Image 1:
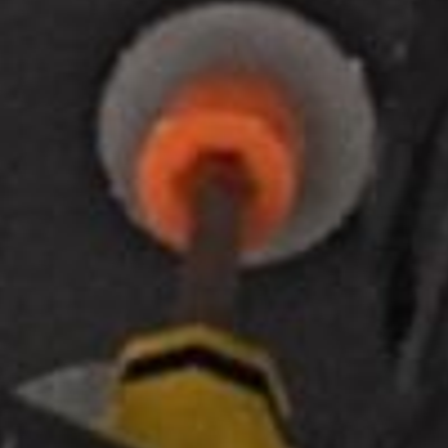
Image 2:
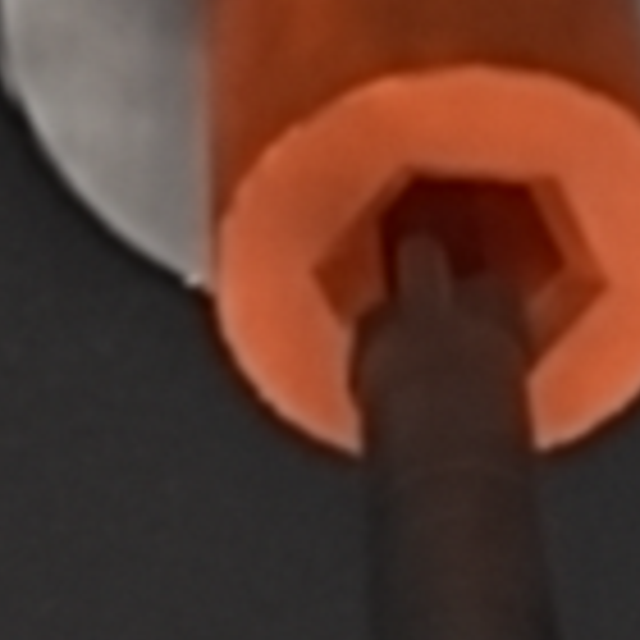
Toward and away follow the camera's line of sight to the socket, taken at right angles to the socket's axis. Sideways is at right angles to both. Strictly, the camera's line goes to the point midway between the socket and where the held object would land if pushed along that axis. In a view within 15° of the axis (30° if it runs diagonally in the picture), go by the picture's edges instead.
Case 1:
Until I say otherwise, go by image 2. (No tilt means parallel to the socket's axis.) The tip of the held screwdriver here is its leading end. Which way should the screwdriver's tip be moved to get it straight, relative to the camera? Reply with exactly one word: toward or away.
toward

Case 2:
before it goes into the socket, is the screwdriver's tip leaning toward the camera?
no

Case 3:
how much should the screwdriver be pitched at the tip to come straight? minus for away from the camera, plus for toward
+10.3°

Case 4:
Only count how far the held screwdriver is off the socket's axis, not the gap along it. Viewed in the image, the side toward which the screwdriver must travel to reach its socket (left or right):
Right

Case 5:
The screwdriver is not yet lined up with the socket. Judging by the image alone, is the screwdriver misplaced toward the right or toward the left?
Toward the left

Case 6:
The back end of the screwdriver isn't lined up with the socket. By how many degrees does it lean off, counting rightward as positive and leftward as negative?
-1.7°
